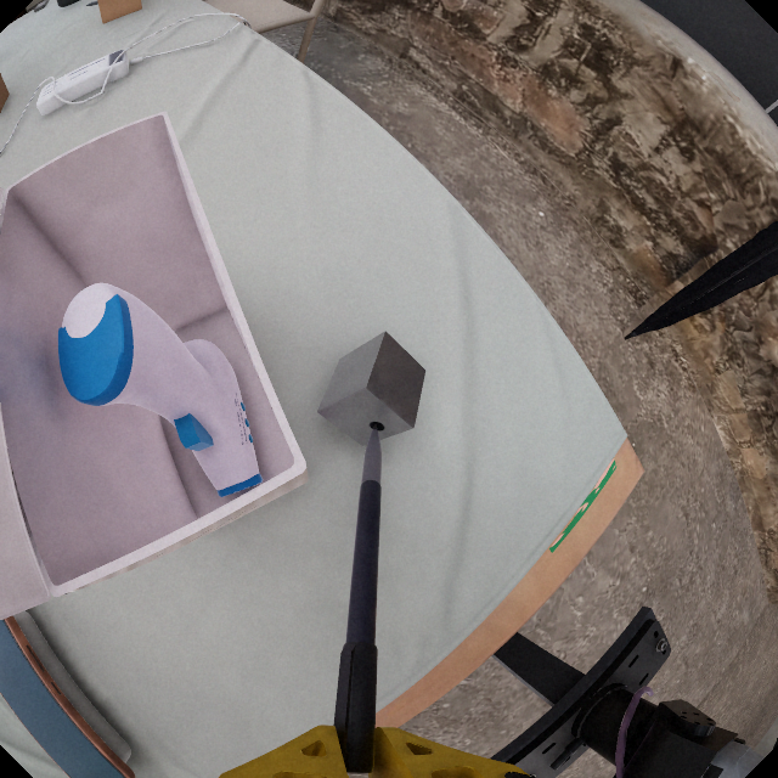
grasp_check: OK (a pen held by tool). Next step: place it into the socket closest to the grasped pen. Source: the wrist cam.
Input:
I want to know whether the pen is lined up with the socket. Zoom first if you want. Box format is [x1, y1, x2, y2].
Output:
[320, 380, 450, 510]
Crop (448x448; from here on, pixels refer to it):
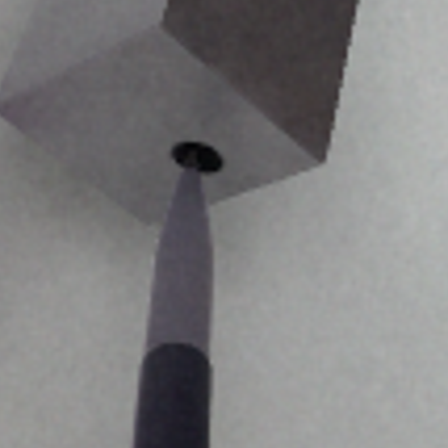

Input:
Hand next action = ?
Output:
Swing the pen's rear end 7 degrees left and 18 degrees away from the camera, pivoting on its leading end. Move the pen 1 mm right and 5 mm away from the camera. Then guide it straight in.

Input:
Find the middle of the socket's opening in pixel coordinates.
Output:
(197, 158)

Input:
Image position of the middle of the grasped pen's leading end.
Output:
(191, 154)

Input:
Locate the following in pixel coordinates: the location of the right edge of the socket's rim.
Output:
(222, 165)

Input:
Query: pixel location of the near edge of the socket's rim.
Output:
(201, 143)

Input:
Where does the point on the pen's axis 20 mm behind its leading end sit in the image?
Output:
(184, 247)

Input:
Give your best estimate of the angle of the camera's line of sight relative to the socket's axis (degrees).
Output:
56

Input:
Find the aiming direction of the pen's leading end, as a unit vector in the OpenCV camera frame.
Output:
[0.02, -0.53, 0.85]

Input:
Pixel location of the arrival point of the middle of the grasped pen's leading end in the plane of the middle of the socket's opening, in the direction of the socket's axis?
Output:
(196, 138)
